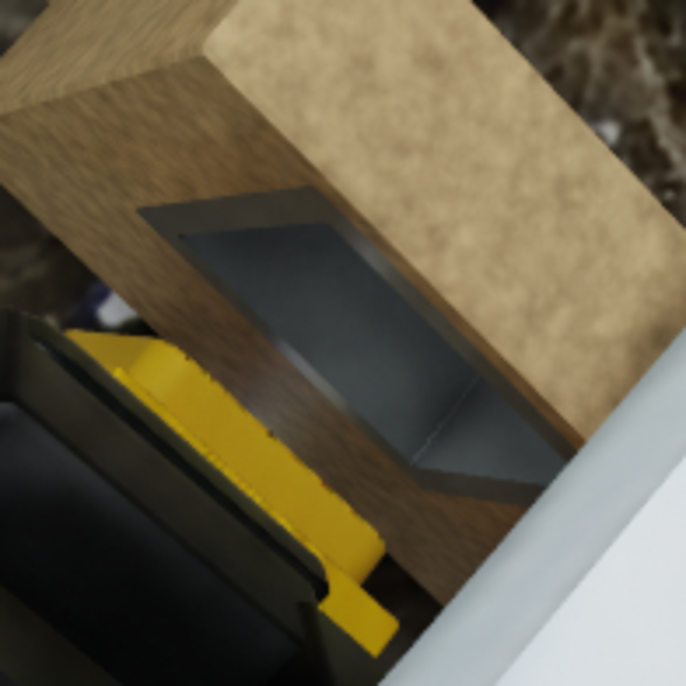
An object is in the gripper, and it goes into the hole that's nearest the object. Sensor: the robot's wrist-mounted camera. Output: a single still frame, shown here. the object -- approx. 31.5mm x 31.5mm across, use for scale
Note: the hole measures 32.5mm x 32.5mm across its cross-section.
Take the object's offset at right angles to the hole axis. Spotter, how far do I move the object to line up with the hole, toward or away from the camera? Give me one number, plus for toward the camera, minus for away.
-2.6 mm
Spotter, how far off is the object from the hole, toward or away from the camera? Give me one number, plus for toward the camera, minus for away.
+2.6 mm
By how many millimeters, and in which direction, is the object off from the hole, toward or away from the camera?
2.6 mm toward the camera
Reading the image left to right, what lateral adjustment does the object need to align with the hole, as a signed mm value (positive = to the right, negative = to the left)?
+5.9 mm
